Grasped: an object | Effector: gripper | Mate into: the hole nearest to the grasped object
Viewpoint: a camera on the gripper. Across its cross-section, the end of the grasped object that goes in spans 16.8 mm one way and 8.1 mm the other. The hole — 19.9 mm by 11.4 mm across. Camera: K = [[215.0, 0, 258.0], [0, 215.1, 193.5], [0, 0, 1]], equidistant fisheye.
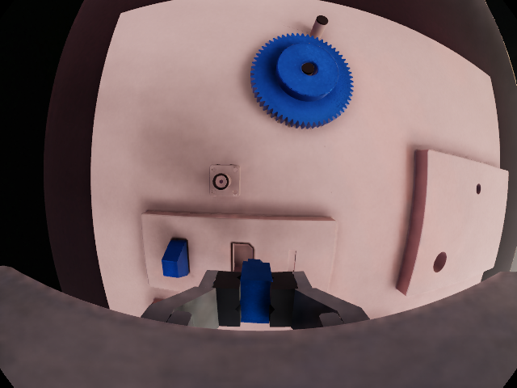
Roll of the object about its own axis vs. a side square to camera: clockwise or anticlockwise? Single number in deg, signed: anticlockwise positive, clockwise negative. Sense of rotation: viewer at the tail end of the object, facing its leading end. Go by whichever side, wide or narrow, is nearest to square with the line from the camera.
-3
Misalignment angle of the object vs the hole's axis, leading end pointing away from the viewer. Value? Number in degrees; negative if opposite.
0
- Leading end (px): (255, 274)
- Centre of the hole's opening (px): (242, 260)
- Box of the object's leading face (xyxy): [246, 258, 263, 288]
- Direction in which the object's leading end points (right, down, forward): [-0.01, -0.11, 0.99]
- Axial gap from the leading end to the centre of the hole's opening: 17.9 mm
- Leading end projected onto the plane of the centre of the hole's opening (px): (255, 260)
